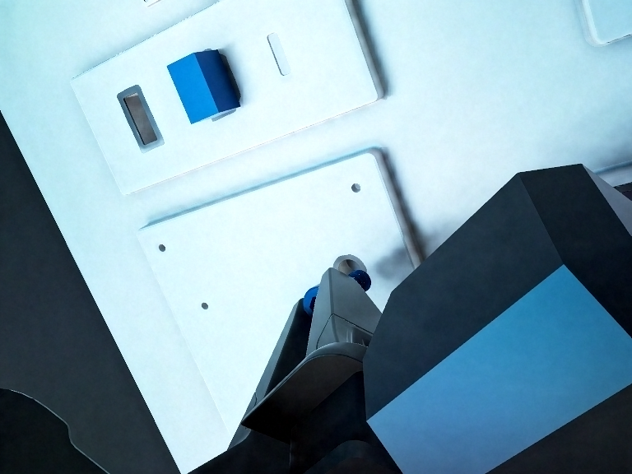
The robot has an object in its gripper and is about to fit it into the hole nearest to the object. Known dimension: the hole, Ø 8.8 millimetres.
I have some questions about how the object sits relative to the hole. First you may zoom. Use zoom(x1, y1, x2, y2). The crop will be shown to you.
zoom(300, 220, 410, 330)
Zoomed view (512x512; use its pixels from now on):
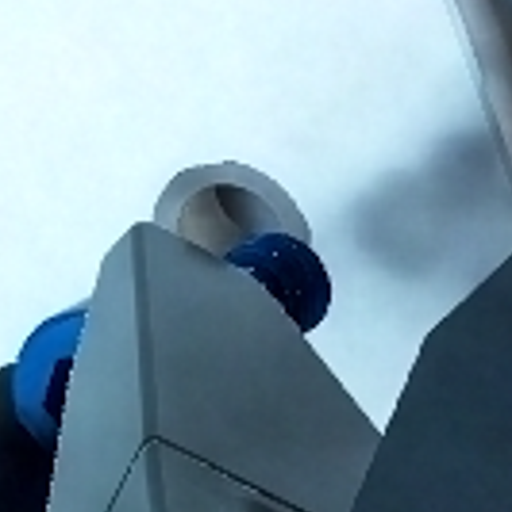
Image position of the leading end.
[282, 283]
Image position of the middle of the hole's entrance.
[230, 235]
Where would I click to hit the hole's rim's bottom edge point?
[229, 285]
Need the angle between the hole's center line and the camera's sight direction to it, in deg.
29.2
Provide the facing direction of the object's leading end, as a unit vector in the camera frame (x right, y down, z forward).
[0.52, -0.21, 0.83]
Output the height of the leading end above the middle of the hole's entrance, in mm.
10.6
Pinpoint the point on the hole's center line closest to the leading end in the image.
[189, 289]
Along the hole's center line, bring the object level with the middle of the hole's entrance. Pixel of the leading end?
[319, 229]
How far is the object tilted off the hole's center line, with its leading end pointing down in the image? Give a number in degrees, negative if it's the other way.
6.2
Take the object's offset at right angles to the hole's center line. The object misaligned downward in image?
No
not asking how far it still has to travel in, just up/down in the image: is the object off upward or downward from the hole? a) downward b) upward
b
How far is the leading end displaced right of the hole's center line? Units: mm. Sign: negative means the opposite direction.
7.3
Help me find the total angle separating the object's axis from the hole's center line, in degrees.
13.3
